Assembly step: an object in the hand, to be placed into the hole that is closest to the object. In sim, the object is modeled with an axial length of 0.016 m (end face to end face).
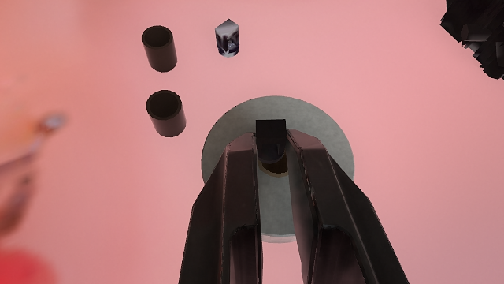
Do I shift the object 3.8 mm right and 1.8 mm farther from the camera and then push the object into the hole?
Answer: Yes. It's already straight, so go ahead.
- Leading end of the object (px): [269, 150]
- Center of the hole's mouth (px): [277, 157]
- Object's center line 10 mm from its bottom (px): [270, 137]
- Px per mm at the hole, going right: 2.5
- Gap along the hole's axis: 9.0 mm
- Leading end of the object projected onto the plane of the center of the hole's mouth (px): [267, 160]
